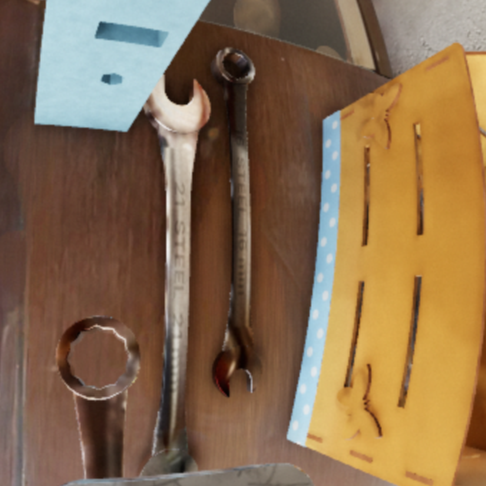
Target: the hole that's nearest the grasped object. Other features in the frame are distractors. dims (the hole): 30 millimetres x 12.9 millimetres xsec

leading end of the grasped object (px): [97, 317]
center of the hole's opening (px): [131, 34]
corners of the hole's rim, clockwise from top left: [99, 21], [169, 32], [160, 47], [94, 38]
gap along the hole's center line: 119 mm
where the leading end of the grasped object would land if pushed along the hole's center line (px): [106, 33]
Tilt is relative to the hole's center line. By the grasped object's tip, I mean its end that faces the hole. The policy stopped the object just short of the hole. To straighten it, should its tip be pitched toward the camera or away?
Its tip should be pitched toward the camera.
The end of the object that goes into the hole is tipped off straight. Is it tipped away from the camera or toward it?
away
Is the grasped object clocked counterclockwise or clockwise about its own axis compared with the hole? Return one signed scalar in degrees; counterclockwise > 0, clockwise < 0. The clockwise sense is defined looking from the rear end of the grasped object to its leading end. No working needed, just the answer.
15
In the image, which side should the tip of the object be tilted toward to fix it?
Right
